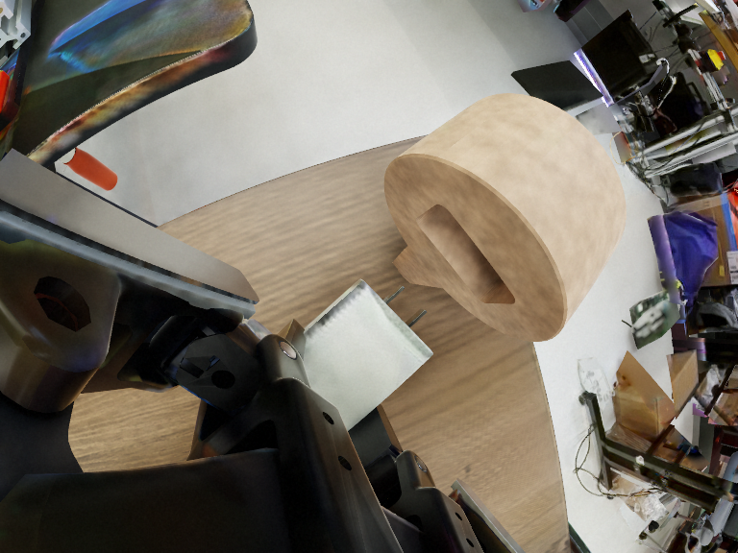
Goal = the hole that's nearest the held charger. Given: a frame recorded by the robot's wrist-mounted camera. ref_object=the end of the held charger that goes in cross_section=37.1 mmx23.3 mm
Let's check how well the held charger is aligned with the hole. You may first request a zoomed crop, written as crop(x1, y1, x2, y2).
crop(300, 110, 650, 460)
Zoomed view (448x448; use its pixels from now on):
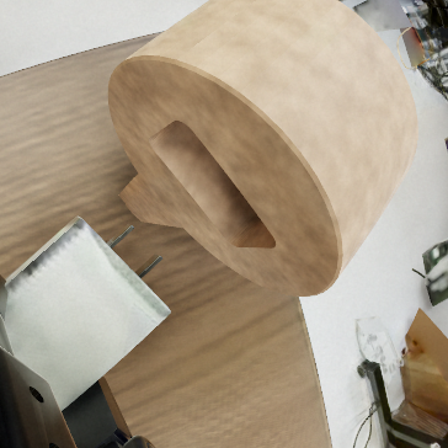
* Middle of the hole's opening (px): (210, 190)
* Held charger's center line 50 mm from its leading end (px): (19, 355)
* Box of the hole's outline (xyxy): [145, 116, 281, 248]
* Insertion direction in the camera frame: [0.74, -0.65, 0.17]
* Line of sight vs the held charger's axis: 82.6°
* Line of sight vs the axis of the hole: 65.8°
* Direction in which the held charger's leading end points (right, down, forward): [0.74, -0.67, 0.07]
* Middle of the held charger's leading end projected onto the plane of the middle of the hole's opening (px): (179, 208)
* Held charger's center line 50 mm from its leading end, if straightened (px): (16, 357)
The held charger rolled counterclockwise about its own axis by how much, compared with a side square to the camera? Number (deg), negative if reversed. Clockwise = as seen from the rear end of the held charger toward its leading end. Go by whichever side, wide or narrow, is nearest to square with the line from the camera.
-12.0
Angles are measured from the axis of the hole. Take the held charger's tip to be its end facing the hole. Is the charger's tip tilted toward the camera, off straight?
Yes.
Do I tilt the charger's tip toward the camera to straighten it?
No.
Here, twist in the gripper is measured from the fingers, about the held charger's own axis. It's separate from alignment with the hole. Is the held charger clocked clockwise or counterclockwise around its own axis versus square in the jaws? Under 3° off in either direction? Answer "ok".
Counterclockwise
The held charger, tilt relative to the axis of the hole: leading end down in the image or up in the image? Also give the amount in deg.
Up, 0.1°
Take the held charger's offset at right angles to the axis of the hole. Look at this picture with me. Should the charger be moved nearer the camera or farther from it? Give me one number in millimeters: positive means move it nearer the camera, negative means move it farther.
+25.3 mm
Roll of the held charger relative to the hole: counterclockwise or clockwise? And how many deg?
Counterclockwise, 0.7°
